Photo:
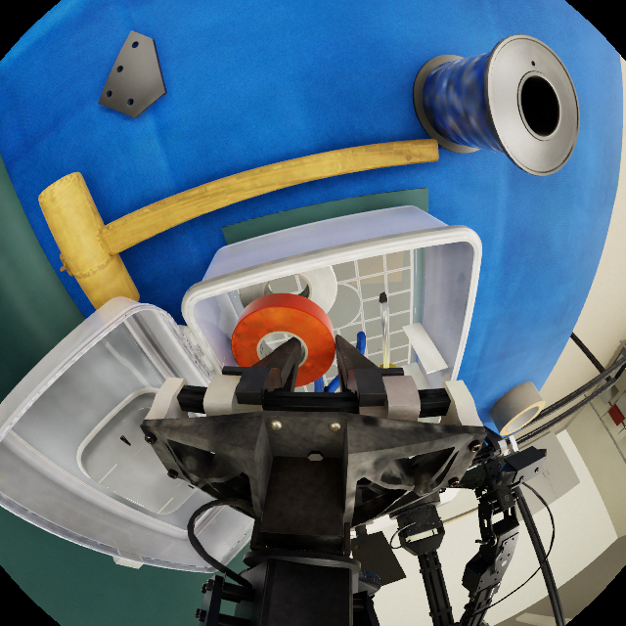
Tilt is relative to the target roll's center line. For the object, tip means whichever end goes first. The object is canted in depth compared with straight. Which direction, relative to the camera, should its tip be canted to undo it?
Toward the camera
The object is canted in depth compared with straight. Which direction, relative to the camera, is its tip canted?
Away from the camera
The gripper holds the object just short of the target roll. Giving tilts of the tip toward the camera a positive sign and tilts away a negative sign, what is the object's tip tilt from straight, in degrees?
-5°
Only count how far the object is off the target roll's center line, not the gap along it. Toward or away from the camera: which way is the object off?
Away from the camera
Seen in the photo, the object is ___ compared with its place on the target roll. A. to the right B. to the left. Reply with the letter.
B
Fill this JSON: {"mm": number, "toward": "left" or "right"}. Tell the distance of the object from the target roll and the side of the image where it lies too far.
{"mm": 4.7, "toward": "left"}
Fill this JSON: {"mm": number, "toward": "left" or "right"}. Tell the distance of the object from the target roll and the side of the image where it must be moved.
{"mm": 4.7, "toward": "right"}
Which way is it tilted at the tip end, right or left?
right
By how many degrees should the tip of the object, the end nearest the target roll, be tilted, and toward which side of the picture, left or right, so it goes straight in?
6° to the left
